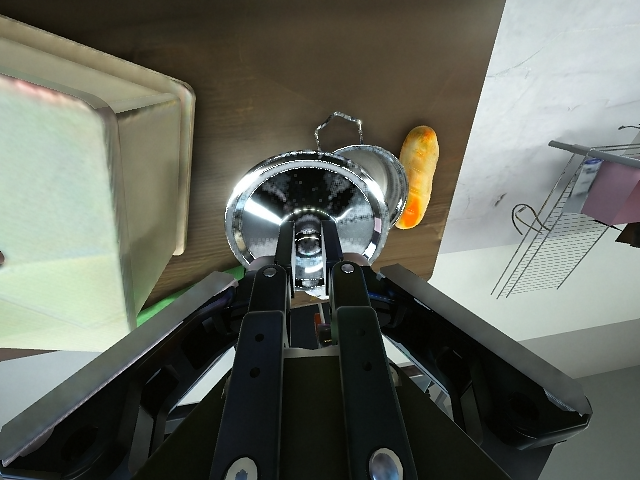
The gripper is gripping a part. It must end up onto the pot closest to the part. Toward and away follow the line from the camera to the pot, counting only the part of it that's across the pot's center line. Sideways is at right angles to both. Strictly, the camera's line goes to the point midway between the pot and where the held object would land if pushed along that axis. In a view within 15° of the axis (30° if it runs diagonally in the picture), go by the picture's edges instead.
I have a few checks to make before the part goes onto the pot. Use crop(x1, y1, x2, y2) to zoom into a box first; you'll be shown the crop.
crop(50, 10, 440, 400)
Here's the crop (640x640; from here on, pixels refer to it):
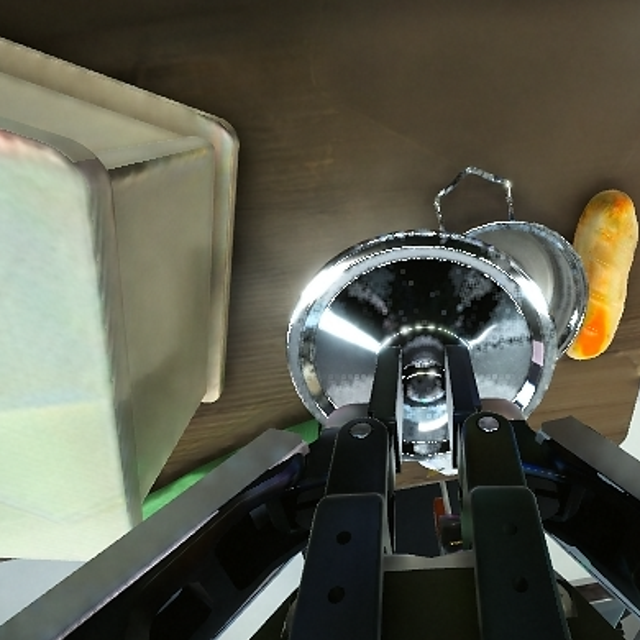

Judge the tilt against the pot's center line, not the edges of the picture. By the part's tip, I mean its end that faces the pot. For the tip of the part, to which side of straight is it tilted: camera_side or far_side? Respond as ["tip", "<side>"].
["tip", "far_side"]

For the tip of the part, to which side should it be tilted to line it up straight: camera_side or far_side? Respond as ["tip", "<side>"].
["tip", "camera_side"]

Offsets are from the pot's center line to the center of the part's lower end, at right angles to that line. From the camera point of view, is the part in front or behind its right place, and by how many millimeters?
In front, 31 mm

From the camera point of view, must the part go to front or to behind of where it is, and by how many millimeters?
To behind, 31 mm

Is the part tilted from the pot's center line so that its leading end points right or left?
right

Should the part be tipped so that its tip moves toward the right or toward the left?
Its tip should move toward the left.

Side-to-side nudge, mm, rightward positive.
39 mm

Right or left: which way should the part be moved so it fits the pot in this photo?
right

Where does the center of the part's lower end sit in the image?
(424,364)

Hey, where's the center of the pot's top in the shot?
(499,317)

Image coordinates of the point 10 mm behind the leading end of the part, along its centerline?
(425,379)

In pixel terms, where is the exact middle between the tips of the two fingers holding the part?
(424,369)

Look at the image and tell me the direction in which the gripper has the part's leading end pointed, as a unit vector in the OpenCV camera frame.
[-0.06, -0.57, 0.82]

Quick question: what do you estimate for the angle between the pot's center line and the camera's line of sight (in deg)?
31°

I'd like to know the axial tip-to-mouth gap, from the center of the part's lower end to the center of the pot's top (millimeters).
61 mm

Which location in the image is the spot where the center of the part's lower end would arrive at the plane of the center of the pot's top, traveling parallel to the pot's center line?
(410,299)

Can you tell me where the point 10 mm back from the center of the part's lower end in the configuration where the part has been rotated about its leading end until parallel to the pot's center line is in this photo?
(427,379)
